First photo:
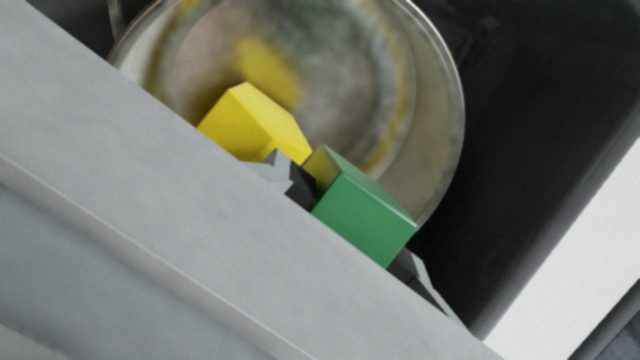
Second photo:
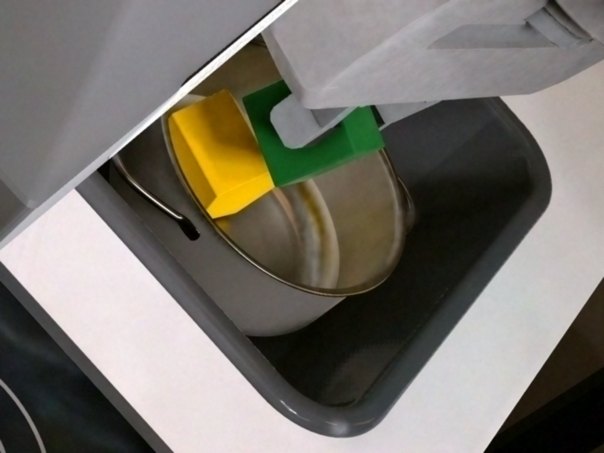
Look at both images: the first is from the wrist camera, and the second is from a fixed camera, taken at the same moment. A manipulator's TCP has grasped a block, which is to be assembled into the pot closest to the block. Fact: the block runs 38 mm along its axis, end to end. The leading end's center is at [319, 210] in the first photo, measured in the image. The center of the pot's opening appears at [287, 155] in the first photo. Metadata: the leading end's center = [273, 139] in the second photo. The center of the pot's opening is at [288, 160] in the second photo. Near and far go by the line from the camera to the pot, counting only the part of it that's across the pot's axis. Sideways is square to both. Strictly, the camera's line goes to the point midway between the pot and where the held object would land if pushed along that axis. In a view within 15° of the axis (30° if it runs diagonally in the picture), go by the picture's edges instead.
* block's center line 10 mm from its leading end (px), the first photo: [323, 220]
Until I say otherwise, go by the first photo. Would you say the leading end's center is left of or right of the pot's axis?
right
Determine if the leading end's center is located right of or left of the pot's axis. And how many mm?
right, 6.2 mm
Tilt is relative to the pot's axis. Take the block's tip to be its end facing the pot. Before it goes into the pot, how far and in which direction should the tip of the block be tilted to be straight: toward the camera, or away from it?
17° toward the camera
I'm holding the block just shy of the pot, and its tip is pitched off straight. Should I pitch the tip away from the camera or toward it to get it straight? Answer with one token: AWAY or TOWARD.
TOWARD
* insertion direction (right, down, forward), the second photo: [-0.61, 0.49, 0.62]
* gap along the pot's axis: 12.0 mm
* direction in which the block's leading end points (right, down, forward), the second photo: [-0.81, 0.33, 0.49]
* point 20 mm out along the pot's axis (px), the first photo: [293, 187]
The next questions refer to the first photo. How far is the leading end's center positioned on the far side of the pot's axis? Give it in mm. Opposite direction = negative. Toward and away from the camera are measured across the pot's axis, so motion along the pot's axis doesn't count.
15.8
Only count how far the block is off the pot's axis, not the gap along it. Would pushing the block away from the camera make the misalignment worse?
Yes
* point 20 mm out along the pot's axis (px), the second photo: [319, 134]
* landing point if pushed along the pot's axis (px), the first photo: [314, 190]
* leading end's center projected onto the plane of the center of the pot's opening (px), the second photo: [255, 155]
